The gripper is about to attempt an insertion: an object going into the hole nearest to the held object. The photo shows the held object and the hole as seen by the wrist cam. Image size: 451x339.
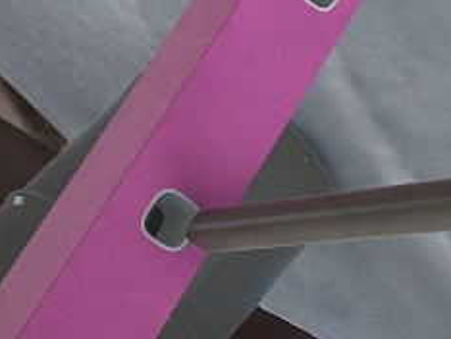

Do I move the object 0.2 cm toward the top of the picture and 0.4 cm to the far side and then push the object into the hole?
Not yet. That move goes the wrong way. Tilt the object's back end 2° toward the bottom of the picture and 8° to the near side, pivoting on its leading end. Move the object 0.2 cm toward the top of the picture and 0.4 cm to the near side. Then push it straight in.
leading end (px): (202, 231)
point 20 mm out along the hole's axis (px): (215, 217)
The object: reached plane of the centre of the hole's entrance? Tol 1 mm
no
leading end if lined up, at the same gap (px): (178, 219)
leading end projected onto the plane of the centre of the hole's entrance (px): (195, 231)
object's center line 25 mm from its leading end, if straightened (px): (263, 229)
